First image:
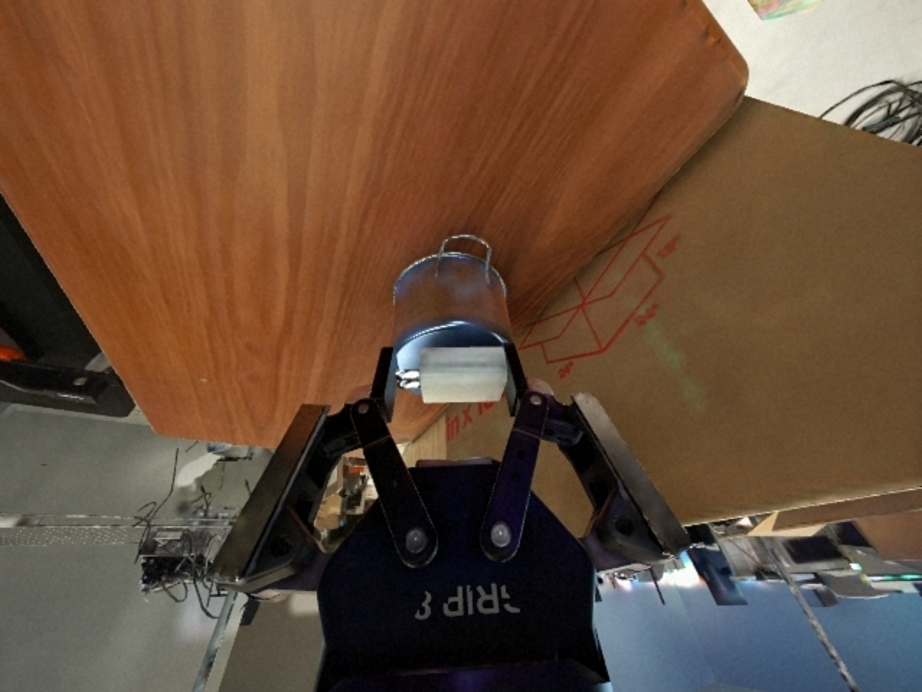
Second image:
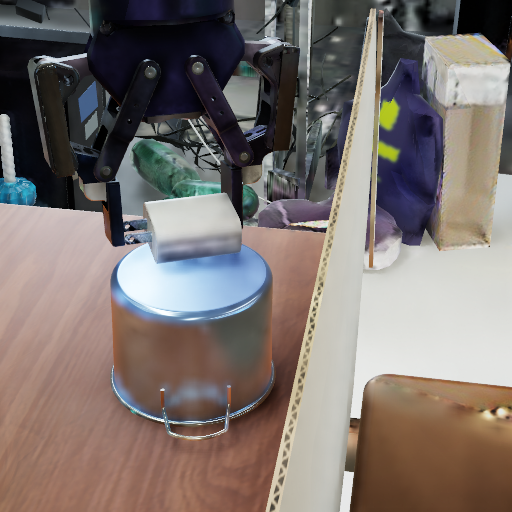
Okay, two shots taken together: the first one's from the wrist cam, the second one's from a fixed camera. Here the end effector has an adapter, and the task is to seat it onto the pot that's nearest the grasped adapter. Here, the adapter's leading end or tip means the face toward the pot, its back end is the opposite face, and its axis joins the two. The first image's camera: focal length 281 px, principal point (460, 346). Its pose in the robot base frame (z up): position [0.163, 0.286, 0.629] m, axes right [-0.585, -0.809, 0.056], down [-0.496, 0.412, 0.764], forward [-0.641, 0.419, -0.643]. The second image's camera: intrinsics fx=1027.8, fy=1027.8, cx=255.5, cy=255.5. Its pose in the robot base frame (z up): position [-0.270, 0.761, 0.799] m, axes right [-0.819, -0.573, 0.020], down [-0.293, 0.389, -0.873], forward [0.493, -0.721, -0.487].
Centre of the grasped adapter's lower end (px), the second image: (191, 244)
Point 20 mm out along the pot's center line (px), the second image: (192, 238)
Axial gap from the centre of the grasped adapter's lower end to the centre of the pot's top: 5 mm
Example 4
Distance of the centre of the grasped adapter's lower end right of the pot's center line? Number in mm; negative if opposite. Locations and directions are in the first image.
5
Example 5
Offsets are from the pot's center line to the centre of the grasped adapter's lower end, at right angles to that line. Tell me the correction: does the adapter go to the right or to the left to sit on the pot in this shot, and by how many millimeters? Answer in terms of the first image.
To the left, 5 millimeters
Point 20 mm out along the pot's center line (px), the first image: (455, 395)
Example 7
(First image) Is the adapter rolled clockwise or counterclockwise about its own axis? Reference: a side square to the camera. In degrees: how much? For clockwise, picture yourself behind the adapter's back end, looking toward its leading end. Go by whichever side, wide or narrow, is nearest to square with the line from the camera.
Clockwise, 4 degrees
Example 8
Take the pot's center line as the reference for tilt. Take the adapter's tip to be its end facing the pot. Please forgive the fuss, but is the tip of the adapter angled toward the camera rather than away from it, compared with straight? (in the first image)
Yes
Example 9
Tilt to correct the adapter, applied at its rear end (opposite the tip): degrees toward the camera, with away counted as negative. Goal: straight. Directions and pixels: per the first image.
6°
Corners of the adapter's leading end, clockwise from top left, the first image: (421, 345), (502, 344), (494, 370), (424, 371)
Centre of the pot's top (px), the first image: (454, 369)
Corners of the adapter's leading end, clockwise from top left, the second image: (144, 234), (224, 224), (239, 254), (156, 266)
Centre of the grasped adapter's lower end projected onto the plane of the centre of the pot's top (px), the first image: (460, 352)
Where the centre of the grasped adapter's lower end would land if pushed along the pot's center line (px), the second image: (191, 253)
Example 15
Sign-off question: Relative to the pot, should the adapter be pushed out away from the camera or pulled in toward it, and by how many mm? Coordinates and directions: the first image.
Out away from the camera, 19 mm
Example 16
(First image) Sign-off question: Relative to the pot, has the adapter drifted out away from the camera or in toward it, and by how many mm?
In toward the camera, 19 mm
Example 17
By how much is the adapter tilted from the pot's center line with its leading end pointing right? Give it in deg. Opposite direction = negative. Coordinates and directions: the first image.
1
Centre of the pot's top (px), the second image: (193, 270)
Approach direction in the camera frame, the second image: [-0.02, 0.87, 0.49]
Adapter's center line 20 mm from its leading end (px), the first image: (462, 388)
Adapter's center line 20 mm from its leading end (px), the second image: (191, 214)
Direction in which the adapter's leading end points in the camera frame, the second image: [-0.04, 0.81, 0.58]
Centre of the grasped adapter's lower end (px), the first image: (461, 359)
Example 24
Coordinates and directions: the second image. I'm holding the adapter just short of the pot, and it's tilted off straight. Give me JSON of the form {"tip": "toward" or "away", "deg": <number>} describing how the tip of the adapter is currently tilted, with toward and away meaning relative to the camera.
{"tip": "away", "deg": 6}
